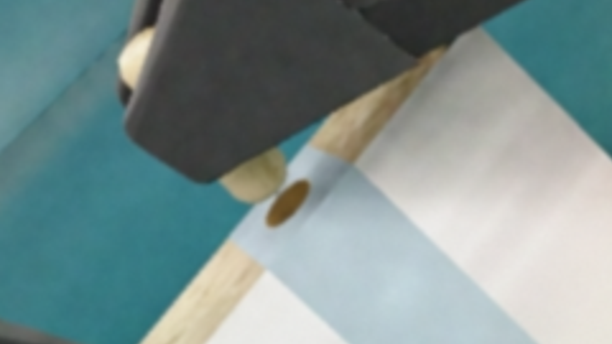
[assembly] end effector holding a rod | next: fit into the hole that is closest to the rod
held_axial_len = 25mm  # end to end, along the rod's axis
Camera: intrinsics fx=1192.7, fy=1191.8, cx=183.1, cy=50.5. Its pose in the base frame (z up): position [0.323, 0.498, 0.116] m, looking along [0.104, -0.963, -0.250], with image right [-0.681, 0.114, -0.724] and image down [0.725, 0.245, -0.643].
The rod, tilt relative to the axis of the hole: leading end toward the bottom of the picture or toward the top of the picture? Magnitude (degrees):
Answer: 5 degrees down
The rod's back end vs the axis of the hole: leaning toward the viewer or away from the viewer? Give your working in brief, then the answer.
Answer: If it were straight, the rod would be seen about 68° from end-on
It's seen about 58° from end-on
Its back end leans 68 - 58 = 10° toward the viewer, so its leading end points away from the viewer
Final answer: Toward
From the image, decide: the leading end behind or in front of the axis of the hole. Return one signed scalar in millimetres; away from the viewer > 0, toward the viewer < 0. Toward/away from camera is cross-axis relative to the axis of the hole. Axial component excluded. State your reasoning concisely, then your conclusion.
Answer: Leading end at (266, 183), hole at (287, 203)
Gap along the axis ≈ 6.8 mm
Pushed straight in, it lands at (304, 216)
Its miss has a component of 21.4 px toward the viewer
Scale that way ≈ 3.18 px/mm
Offset = 21.4 / 3.18 = 6.7 mm
Final answer: -6.7
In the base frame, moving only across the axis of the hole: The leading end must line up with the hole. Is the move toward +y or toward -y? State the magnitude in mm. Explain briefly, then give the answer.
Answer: Move toward the bottom of the picture ≈ 0.1 mm, along [0.99, 0.15, 0.00]
Move away from the viewer ≈ 6.7 mm, along [0.15, -0.99, 0.00]
y: 0.1 × 0.15 + 6.7 × -0.99 = -6.6 mm
Final answer: 6.6 mm -y
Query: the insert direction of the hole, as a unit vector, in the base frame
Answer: [0.00, 0.00, -1.00]
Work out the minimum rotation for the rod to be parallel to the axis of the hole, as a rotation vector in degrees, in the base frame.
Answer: [10, 7, 0]
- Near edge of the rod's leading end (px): (279, 195)
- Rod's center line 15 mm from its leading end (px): (192, 103)
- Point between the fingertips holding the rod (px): (140, 70)
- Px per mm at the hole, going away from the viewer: 3.0
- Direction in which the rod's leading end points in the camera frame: [0.61, 0.67, 0.42]
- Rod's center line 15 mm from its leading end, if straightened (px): (177, 106)
